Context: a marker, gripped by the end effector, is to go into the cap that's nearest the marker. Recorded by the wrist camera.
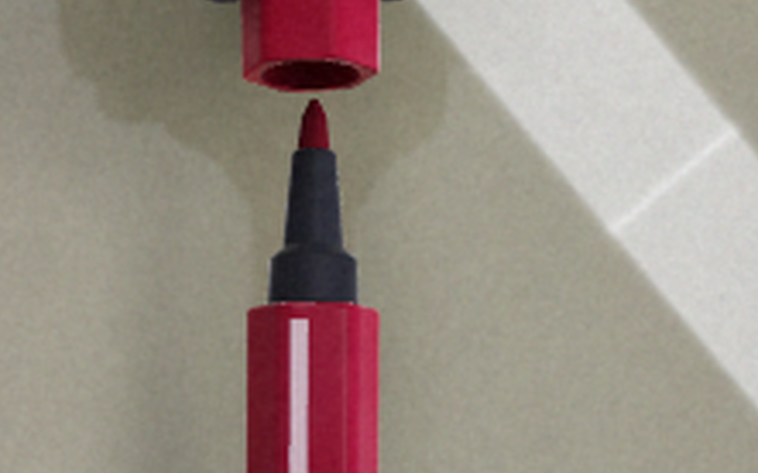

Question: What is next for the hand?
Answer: It's lined up and straight, so push it straight in.
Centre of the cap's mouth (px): (310, 76)
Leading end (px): (314, 98)
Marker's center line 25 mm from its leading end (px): (312, 397)
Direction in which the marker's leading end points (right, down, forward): [0.01, -1.00, 0.01]
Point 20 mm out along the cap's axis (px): (313, 314)
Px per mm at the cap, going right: 11.9
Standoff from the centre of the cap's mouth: 2.0 mm
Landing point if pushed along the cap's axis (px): (314, 74)
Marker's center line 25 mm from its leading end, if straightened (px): (317, 397)
